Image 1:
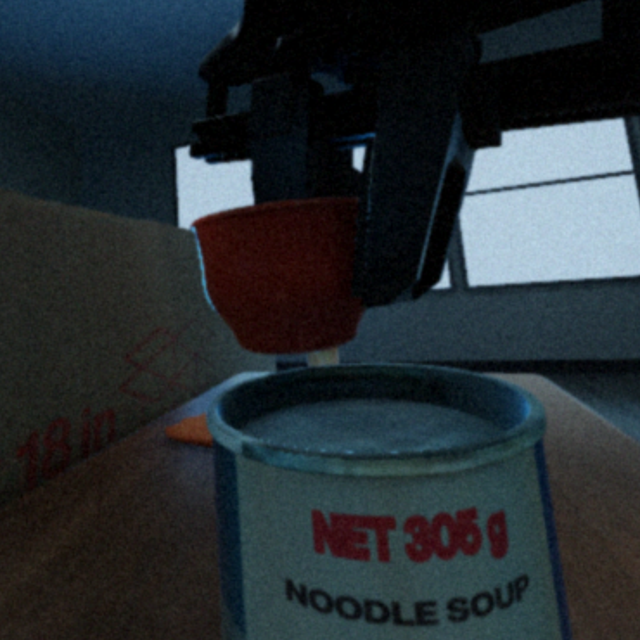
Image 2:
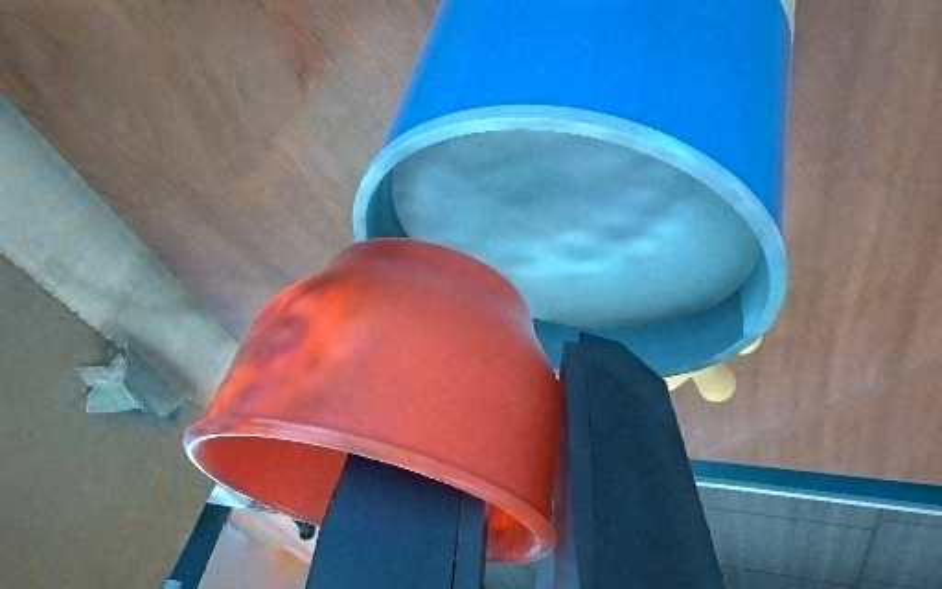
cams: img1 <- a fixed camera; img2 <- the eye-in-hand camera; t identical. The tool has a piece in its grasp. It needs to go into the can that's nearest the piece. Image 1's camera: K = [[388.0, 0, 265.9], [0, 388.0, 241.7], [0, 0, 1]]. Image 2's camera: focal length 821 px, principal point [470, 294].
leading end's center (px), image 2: [433, 288]
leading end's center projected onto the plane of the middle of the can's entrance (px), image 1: [301, 381]
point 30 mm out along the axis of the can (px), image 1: [345, 251]
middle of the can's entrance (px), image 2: [557, 276]
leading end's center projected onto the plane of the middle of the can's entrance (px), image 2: [449, 238]
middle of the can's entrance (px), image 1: [359, 392]
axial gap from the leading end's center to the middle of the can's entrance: 9.1 mm

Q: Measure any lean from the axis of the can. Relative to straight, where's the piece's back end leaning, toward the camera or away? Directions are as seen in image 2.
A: It's leaning away from the camera.
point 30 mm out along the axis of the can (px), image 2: [514, 462]
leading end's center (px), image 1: [298, 343]
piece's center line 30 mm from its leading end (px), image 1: [285, 223]
